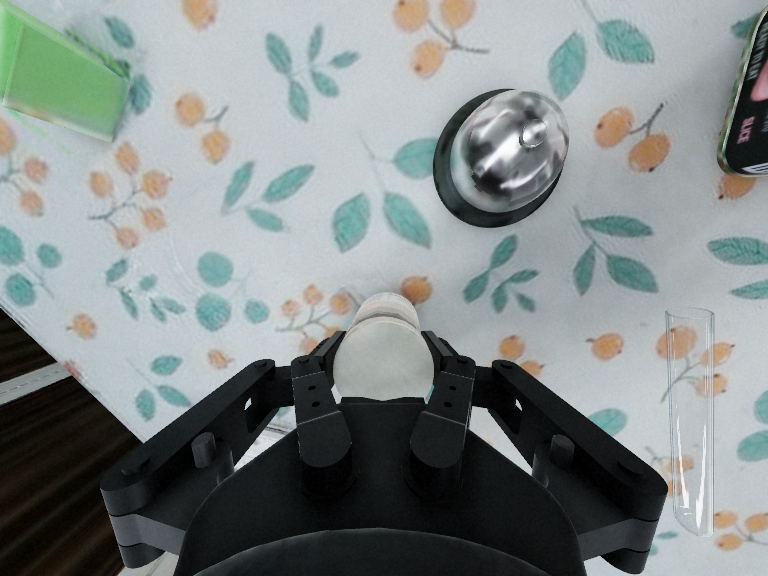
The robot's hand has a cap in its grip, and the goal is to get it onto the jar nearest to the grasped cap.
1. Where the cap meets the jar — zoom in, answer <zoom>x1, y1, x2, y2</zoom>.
<zoom>330, 260, 490, 420</zoom>
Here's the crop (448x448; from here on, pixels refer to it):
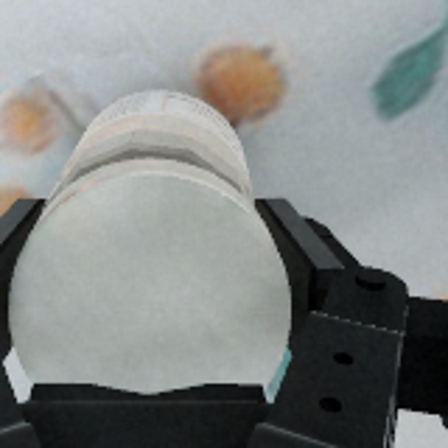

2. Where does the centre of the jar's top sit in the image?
(147, 250)

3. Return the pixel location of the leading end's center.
(150, 286)

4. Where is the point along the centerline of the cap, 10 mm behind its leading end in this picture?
(149, 307)

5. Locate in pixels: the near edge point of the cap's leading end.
(168, 159)

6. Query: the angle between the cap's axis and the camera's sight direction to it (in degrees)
23 degrees

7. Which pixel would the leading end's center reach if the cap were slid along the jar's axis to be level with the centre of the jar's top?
(151, 276)

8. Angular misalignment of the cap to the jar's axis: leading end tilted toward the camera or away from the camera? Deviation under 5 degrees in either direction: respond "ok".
away

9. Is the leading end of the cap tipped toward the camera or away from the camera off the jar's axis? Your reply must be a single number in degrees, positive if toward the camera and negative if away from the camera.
-8

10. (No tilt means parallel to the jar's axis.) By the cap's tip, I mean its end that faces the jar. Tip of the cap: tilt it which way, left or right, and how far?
2° to the right

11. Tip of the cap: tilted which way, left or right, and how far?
2° to the left

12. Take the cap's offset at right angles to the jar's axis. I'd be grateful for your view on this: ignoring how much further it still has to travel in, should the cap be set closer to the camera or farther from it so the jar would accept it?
closer

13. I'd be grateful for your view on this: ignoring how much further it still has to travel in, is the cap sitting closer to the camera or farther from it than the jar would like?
farther
